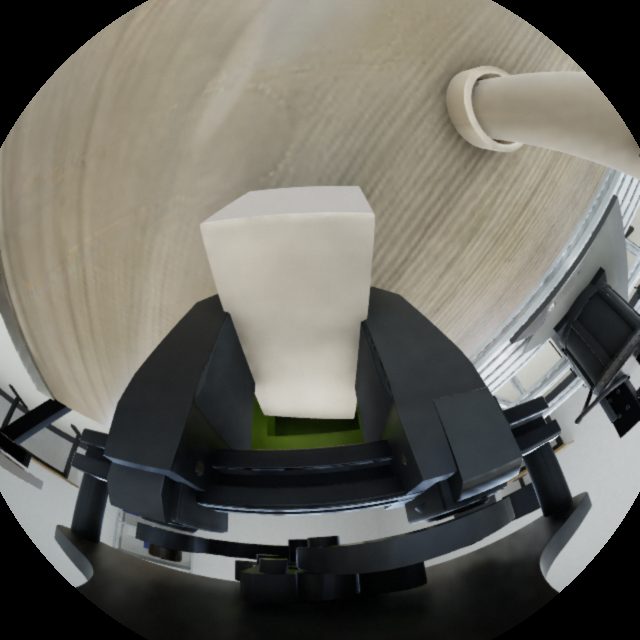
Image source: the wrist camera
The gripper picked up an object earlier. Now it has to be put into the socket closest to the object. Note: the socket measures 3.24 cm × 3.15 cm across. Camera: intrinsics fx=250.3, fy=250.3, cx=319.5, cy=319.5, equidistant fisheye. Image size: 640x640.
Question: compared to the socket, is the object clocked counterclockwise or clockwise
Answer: clockwise
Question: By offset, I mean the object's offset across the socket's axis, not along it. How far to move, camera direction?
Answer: 3.4 mm toward the camera.
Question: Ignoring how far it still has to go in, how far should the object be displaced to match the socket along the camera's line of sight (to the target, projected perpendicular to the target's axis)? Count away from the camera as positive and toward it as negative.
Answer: -3.4 mm
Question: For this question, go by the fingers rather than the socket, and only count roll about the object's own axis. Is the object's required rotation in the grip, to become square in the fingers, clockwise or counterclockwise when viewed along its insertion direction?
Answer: Counterclockwise
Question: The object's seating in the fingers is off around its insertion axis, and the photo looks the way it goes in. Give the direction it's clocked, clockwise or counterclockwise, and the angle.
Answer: clockwise, 7°
